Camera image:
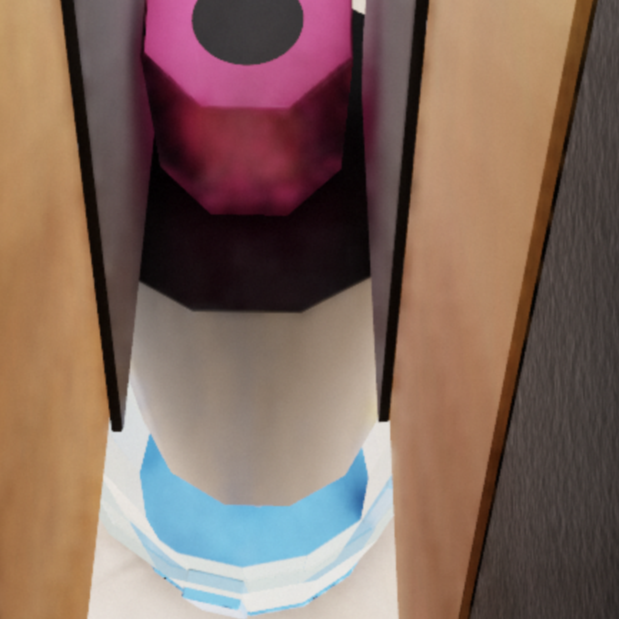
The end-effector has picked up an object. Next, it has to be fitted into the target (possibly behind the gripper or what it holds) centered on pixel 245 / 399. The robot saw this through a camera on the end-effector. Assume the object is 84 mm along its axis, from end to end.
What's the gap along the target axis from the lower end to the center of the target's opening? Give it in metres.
Hard to tell when looking along the axis: probably 0.000 to 0.013 m. A side view would help.
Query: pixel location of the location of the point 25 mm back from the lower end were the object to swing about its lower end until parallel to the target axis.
(256, 344)
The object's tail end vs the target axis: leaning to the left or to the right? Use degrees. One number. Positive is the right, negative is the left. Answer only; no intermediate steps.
0
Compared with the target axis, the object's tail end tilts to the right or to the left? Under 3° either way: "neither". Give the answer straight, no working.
neither
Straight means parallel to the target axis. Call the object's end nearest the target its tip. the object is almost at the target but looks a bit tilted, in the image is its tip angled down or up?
its tip is angled down.
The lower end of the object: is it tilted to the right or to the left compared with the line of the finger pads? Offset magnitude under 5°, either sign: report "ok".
ok
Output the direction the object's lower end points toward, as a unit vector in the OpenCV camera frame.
[0.01, 0.41, 0.91]
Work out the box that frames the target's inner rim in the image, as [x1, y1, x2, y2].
[83, 249, 404, 565]
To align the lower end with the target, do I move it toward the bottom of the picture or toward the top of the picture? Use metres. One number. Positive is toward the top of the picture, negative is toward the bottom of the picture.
0.000
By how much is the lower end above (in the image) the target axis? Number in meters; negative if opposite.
0.000
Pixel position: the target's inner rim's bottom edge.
(245, 567)
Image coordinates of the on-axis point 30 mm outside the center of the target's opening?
(239, 344)
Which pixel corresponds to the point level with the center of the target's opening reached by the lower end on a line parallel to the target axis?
(259, 396)
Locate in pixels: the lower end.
(259, 391)
